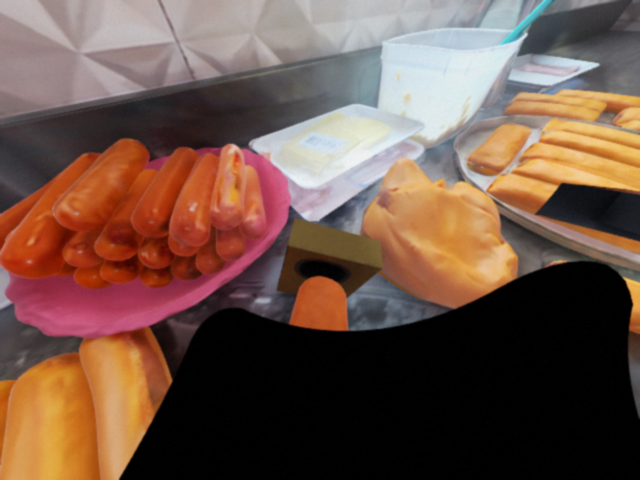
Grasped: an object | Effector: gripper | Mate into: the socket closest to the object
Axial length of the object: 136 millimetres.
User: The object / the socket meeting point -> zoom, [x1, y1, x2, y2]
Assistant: [270, 230, 390, 350]
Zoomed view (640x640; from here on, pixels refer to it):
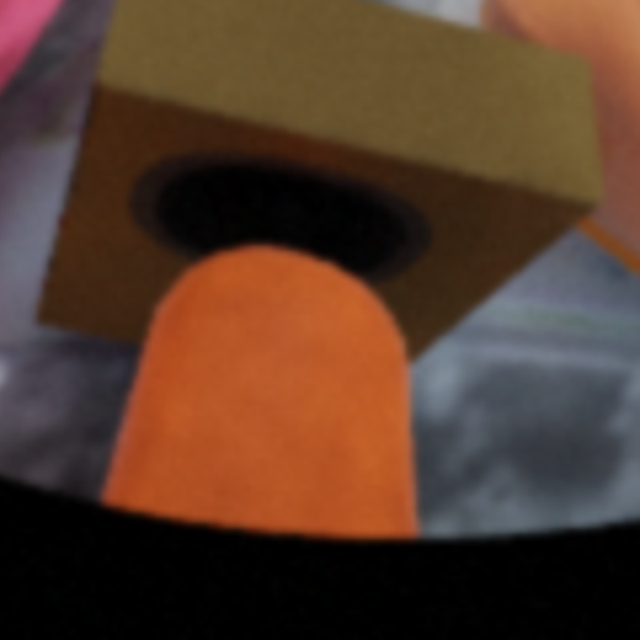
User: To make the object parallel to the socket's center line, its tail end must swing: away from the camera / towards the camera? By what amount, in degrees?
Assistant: 1° away
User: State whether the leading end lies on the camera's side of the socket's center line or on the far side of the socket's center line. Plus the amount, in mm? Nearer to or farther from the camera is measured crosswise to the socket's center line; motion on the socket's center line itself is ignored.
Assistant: 7 mm to the camera's side
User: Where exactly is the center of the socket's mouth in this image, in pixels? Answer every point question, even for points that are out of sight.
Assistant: (278, 226)
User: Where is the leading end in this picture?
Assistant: (280, 261)
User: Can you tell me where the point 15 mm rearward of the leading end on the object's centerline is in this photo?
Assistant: (267, 408)
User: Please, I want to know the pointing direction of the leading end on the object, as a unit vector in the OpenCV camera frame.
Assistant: [0.09, -0.78, 0.62]
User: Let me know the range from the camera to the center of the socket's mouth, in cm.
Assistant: 11.5 cm
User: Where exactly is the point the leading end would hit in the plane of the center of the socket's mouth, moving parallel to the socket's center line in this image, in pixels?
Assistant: (287, 196)
